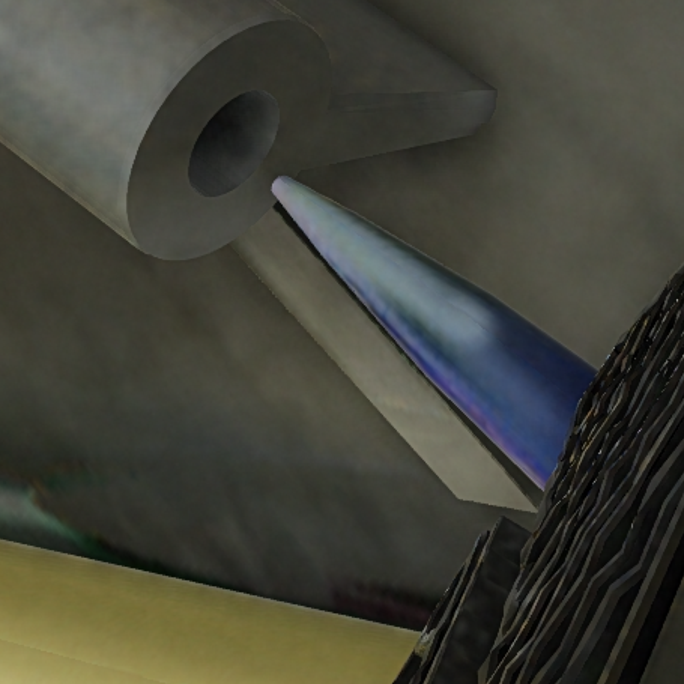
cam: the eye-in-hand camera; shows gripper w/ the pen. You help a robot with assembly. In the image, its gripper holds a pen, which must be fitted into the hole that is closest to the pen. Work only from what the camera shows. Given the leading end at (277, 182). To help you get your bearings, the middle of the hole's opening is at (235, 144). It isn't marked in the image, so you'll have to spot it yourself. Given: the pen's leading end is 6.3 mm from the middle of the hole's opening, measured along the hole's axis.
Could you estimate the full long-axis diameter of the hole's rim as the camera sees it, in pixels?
123 px
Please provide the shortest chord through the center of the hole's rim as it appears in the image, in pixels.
67 px
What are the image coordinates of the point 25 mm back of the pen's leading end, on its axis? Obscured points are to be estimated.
(549, 411)
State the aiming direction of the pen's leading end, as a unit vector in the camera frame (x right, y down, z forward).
[-0.75, -0.62, 0.22]
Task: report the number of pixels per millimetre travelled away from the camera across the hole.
7.6
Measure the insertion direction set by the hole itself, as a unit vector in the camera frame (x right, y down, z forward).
[-0.78, -0.57, 0.24]
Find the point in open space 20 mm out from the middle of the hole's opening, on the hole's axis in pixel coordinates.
(446, 300)
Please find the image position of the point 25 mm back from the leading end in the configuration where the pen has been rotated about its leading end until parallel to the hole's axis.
(561, 392)
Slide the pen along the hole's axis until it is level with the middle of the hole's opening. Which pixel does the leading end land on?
(210, 133)
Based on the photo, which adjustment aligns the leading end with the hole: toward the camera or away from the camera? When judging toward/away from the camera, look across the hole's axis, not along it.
Away
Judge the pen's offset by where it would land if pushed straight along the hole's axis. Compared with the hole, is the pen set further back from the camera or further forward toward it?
Further forward
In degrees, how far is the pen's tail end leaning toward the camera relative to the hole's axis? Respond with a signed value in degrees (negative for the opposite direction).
-1
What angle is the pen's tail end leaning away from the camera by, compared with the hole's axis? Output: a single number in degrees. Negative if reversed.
1
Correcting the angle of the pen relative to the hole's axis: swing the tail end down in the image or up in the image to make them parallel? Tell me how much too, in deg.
Up, 3°
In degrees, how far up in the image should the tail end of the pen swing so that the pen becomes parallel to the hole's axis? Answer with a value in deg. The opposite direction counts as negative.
3
